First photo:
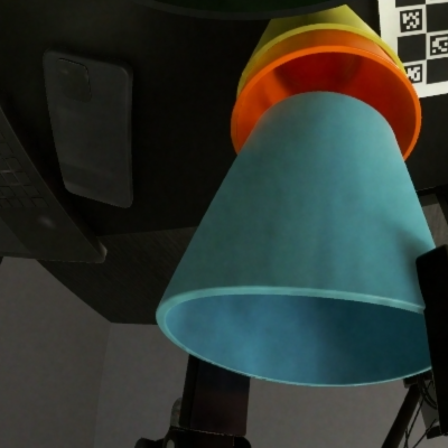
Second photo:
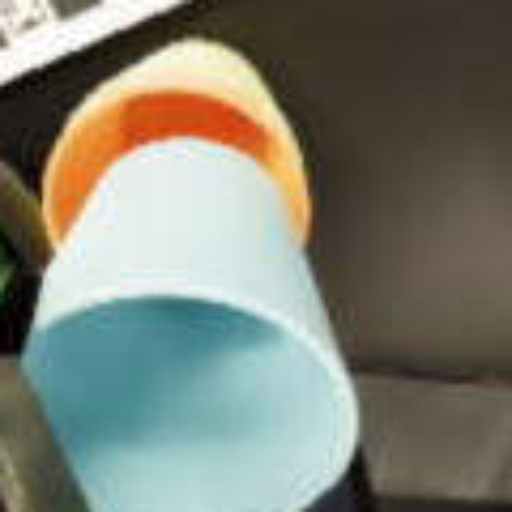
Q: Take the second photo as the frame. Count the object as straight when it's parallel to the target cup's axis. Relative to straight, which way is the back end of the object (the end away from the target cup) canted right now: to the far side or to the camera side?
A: Far side

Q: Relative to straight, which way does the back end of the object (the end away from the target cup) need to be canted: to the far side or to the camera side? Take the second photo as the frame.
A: Camera side

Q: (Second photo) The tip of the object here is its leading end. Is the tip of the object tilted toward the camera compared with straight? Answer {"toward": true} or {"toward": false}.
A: {"toward": true}

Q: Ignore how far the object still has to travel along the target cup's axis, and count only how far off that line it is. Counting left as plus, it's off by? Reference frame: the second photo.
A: -4.5 mm

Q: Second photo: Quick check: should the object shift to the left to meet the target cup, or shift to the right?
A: It should shift to the left.

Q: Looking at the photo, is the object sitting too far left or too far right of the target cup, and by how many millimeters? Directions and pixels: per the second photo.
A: Too far right, 4.5 mm

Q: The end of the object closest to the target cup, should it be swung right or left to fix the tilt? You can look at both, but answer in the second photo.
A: It should be swung right.

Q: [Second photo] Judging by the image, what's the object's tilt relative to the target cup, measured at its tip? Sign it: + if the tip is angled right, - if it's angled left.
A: -3°
